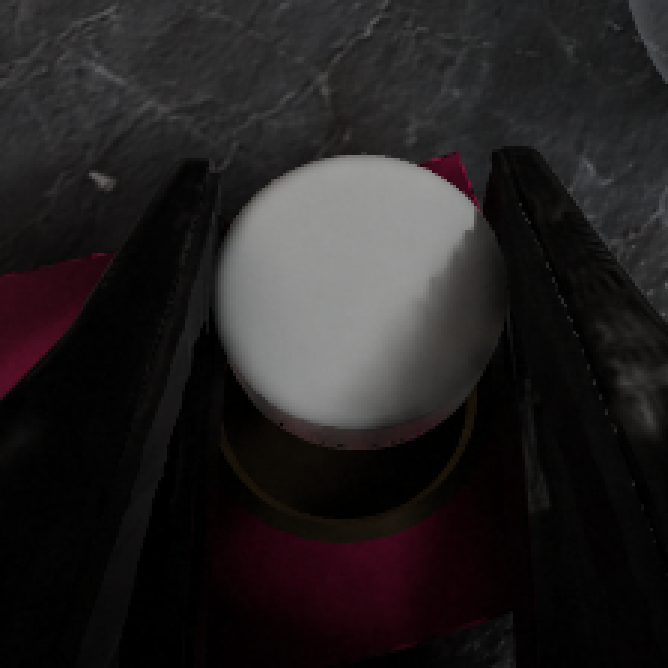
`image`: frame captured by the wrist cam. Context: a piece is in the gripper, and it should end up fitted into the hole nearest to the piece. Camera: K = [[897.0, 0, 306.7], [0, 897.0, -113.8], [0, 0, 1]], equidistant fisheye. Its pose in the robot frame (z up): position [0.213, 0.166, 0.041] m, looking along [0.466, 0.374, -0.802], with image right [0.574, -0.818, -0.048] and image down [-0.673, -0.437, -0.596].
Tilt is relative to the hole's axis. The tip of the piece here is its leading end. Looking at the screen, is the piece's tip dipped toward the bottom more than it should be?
Yes
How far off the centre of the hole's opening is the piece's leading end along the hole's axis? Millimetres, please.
Hard to tell when looking along the axis: probably 5 to 17 mm. A look from the side would help.
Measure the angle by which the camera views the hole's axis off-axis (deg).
4°
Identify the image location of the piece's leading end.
(358, 323)
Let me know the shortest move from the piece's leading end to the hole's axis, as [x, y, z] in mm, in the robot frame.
[-7.6, -3.0, 0.0]
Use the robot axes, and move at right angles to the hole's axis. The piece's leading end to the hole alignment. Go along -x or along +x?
-x
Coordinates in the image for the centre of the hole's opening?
(342, 396)
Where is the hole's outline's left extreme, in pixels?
(209, 395)
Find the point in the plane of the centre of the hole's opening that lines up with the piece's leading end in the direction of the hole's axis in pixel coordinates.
(358, 332)
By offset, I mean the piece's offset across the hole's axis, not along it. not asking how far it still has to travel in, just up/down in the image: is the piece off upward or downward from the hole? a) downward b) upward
b
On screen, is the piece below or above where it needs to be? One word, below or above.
above
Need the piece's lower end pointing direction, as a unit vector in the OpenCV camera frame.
[0.04, 0.67, 0.74]
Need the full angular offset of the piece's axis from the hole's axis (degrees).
6°
